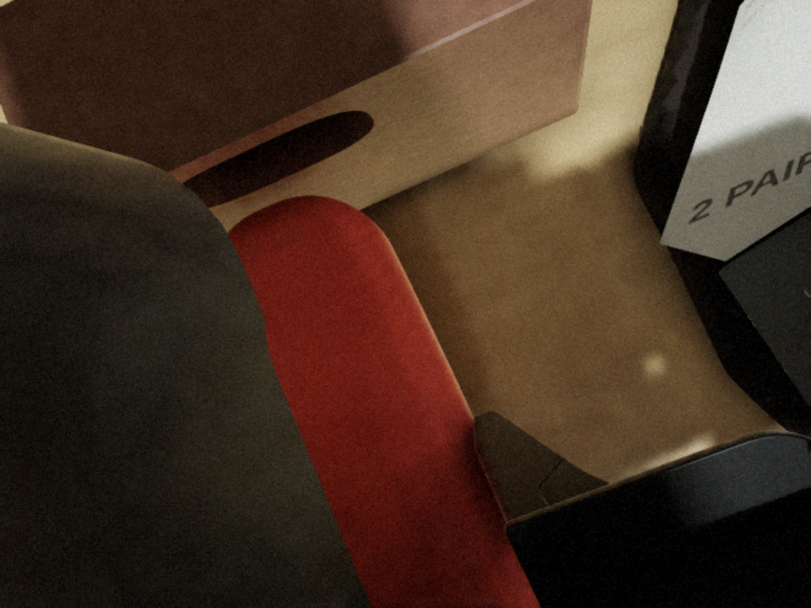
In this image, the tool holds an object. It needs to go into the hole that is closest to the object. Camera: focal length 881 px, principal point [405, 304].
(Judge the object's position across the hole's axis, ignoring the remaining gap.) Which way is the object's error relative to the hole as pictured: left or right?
Left
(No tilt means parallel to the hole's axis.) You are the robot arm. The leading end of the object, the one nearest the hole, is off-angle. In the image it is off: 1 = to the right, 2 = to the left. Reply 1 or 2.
1
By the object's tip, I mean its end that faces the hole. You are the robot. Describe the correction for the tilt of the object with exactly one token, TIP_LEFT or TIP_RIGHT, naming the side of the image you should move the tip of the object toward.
TIP_LEFT
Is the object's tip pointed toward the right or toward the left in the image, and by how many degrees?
Toward the right, 1.6°
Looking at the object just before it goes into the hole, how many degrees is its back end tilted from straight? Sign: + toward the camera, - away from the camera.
+2.6°
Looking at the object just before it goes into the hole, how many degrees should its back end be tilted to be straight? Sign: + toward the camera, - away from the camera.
-2.6°
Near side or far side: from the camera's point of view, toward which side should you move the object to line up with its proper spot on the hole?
Near side
